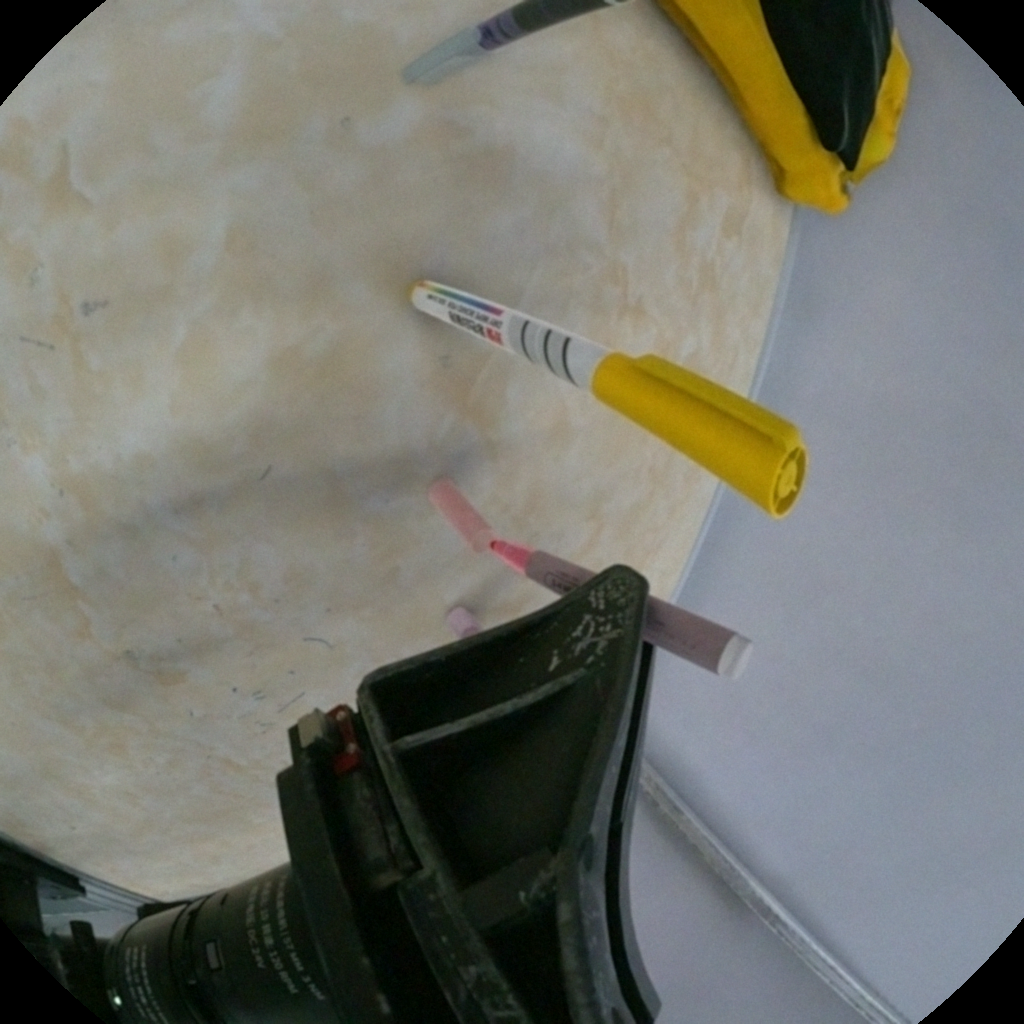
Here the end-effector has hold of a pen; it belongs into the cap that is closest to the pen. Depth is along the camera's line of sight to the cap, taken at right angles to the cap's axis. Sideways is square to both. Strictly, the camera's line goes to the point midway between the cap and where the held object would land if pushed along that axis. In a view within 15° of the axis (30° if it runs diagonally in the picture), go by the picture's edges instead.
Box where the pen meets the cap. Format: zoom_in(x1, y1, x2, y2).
zoom_in(430, 470, 570, 610)
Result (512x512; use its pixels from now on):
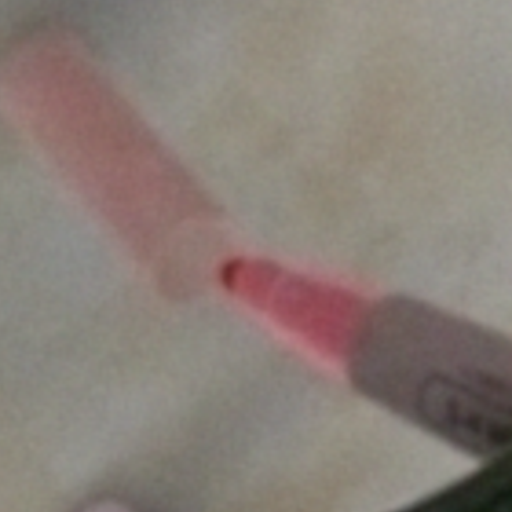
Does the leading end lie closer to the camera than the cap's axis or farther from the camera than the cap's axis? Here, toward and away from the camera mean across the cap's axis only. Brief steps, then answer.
Leading end at (222, 267), cap at (197, 261)
Gap along the axis ≈ 6.1 mm
Pushed straight in, it lands at (193, 234)
Its miss has a component of 23.4 px closer to the camera
Scale that way ≈ 5.98 px/mm
Offset = 23.4 / 5.98 = 3.9 mm
Answer: closer
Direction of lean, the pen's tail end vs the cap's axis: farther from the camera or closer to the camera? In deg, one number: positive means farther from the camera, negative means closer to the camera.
-11
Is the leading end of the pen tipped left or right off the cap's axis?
left
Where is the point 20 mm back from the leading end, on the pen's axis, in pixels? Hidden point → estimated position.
(345, 326)
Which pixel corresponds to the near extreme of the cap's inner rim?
(176, 237)
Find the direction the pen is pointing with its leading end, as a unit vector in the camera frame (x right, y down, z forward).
[-0.63, -0.24, 0.74]
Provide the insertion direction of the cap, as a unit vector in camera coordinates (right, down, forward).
[-0.53, -0.54, 0.65]
